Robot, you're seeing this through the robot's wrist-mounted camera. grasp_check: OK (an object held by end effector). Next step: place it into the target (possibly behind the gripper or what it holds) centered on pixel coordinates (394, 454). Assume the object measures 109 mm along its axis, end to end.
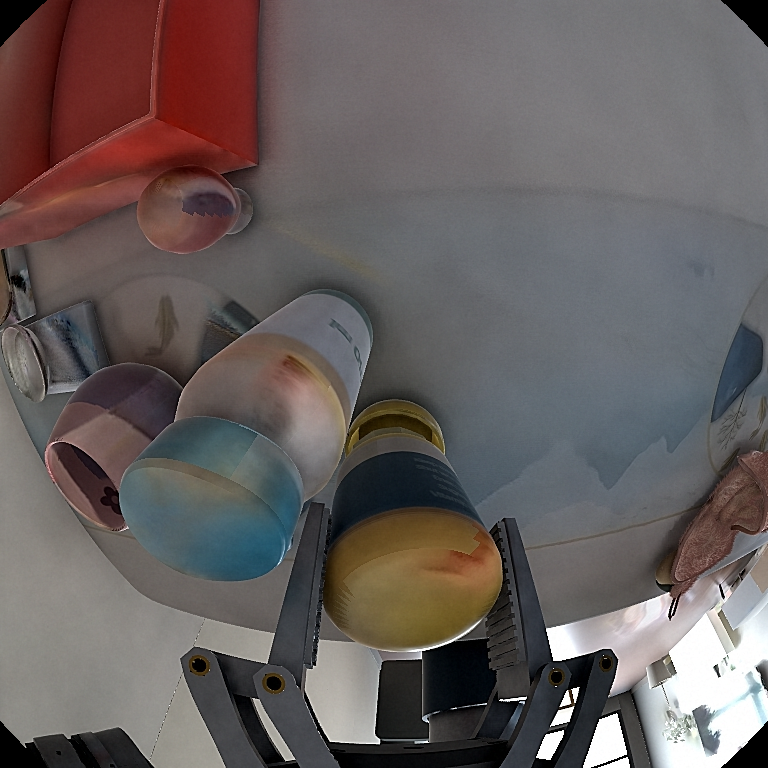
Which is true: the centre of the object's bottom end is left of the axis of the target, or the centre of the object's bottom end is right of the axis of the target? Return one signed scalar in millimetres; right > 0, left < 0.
-0.9
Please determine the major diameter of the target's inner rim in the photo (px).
92
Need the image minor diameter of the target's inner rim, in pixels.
74
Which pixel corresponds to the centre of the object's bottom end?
[391, 470]
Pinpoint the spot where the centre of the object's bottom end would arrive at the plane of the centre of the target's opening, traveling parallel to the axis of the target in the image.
[392, 457]
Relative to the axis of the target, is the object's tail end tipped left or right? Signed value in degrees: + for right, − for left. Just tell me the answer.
+6
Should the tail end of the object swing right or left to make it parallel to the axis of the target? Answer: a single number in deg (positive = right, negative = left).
-6
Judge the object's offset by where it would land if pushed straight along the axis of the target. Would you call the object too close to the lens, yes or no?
No
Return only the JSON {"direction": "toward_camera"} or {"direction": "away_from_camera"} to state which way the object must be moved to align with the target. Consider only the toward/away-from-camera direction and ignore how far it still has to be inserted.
{"direction": "toward_camera"}
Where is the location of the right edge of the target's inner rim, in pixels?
[440, 456]
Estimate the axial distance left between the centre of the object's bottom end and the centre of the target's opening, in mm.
12.9
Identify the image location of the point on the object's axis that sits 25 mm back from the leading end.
[395, 491]
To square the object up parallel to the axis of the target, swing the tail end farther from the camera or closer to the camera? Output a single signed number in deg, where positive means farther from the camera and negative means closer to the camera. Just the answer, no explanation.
+13
